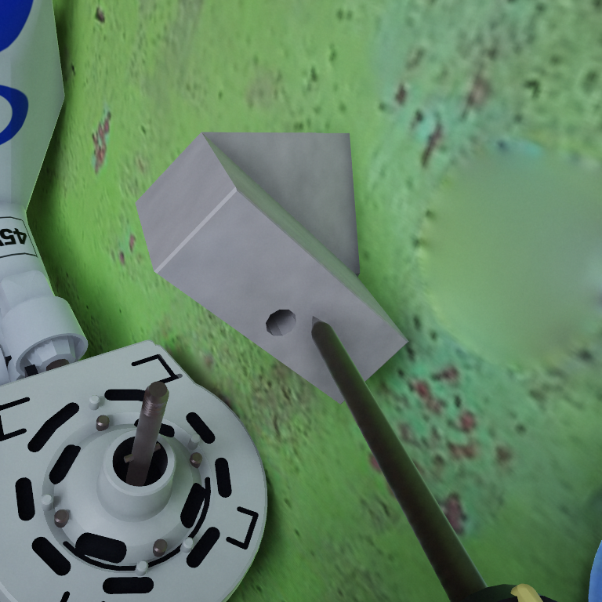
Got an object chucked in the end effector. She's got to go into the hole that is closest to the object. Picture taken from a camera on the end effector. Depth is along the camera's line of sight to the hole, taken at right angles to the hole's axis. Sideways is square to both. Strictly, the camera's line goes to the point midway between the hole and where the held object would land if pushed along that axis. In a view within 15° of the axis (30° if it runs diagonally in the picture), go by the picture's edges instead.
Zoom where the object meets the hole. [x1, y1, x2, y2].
[230, 260, 380, 410]
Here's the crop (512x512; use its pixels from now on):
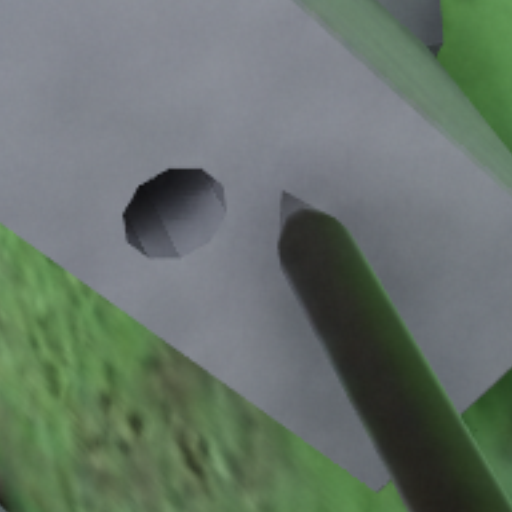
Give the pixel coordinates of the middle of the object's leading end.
(281, 190)
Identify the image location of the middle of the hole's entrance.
(175, 213)
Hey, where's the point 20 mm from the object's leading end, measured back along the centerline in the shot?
(352, 317)
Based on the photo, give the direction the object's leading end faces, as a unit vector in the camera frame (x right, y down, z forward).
[-0.24, -0.44, 0.87]
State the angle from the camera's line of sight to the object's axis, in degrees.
31
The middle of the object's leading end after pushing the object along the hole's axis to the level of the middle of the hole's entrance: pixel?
(263, 160)
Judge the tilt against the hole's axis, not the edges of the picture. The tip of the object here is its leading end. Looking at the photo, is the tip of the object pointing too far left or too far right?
It's pointing too far right.
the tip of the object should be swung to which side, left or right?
left
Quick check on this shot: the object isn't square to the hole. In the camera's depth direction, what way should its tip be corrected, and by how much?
Toward the camera, 7°
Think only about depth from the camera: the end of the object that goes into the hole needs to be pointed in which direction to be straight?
Toward the camera
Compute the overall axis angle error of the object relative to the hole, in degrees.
7
